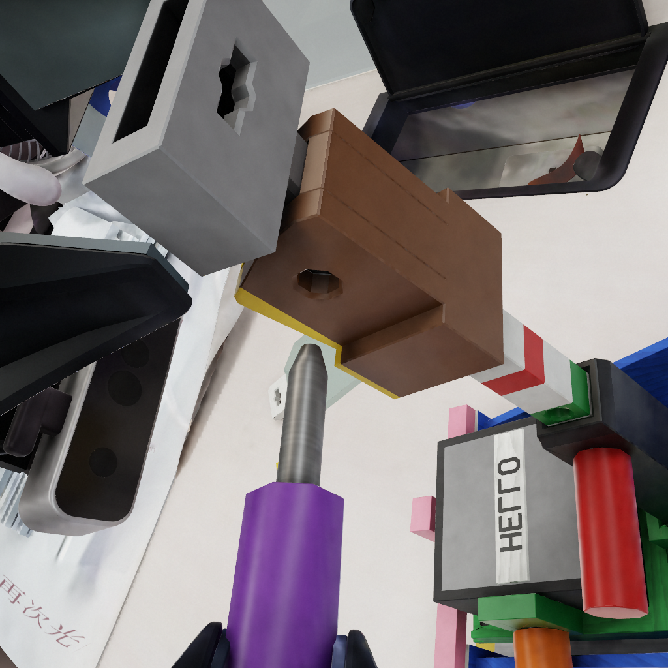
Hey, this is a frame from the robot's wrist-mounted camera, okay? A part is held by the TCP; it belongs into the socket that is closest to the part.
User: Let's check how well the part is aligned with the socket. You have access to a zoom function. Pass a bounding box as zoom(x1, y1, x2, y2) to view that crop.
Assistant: zoom(150, 240, 450, 540)
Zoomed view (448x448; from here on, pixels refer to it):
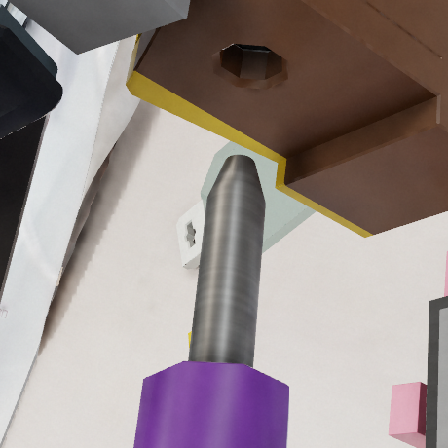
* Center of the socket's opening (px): [250, 66]
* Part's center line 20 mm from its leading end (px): [226, 307]
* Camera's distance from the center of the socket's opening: 12.7 cm
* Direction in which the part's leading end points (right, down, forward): [0.06, -0.79, 0.60]
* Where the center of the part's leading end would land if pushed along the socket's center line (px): [247, 106]
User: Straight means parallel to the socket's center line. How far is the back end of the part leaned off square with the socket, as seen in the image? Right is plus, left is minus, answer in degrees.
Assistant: 2°
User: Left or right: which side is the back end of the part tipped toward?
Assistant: Right
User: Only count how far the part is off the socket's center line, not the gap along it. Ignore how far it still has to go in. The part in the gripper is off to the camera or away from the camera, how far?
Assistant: Away from the camera, 9 mm.
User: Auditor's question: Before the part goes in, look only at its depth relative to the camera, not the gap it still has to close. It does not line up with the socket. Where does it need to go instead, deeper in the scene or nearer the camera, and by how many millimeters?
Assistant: Nearer the camera, 9 mm
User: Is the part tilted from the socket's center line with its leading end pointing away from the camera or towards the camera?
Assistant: Away
